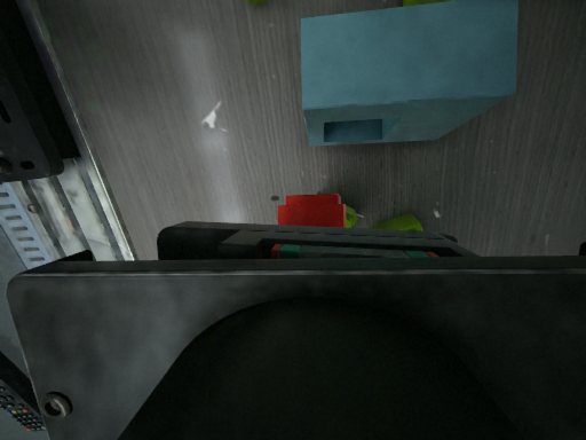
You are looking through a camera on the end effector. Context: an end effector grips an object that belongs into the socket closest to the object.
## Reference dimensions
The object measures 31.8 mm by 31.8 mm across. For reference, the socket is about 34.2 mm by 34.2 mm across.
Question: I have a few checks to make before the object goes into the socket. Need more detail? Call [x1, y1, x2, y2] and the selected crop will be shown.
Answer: [200, 90, 460, 350]
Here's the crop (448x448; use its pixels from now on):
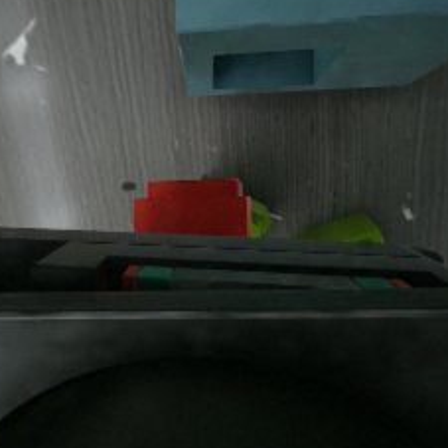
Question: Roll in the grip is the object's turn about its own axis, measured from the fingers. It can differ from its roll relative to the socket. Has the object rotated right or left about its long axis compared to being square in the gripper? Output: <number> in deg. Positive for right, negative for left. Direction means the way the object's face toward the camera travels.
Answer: -9
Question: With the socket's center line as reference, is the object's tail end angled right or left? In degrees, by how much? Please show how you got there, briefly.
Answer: Leading end at (196, 181)
10 mm back along its center line: (197, 213)
If it were straight, that would be at (197, 213)
The difference has a component of 0.3 px right
At about 3.19 px/mm, that's 0.3 / 3.19 = 0.1 mm
Its tail end leans asin(0.1 / 10) = 1° that way, so its leading end points left
Final answer: right, 1°
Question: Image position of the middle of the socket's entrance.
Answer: (269, 71)
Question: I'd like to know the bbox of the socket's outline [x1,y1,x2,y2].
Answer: [212, 46, 347, 89]
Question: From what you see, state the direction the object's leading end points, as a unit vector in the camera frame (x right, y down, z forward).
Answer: [-0.03, -1.00, -0.05]
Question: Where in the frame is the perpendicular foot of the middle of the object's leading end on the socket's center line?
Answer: (270, 179)
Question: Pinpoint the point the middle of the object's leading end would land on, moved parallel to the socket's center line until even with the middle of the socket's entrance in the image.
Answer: (195, 74)
